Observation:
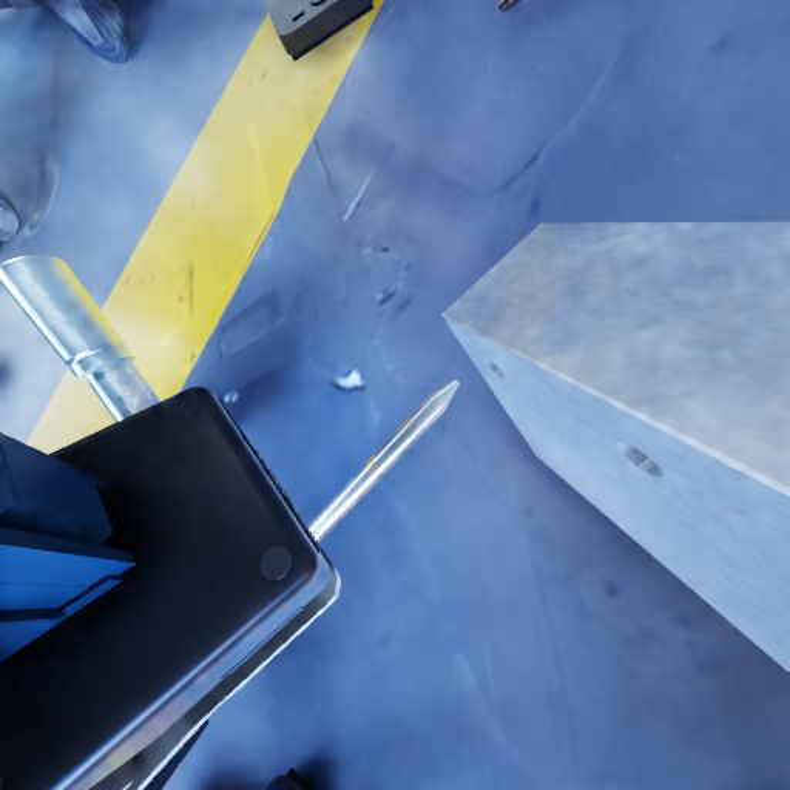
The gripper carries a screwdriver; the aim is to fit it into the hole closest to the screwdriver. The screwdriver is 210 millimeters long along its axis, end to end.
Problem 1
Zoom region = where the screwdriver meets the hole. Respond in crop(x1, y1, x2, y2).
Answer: crop(370, 340, 530, 500)
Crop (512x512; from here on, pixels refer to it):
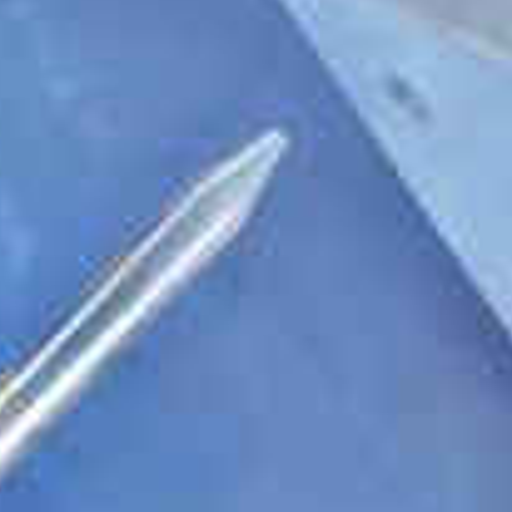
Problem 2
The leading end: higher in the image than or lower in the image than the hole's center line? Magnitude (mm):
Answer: Higher, 3.5 mm
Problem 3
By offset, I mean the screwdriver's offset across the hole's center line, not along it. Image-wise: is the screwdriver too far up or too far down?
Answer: Too far up
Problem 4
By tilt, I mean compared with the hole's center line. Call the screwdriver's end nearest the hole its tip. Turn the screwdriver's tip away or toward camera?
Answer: away
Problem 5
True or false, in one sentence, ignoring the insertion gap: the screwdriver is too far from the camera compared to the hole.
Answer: True, it is too far from the camera.
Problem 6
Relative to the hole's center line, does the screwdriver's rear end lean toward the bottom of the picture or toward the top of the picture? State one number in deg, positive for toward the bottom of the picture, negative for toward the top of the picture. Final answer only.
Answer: 4
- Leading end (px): [280, 133]
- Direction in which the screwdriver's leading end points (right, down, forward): [0.67, -0.72, -0.16]
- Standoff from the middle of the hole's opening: 7.7 mm
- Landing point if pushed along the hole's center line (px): [351, 71]
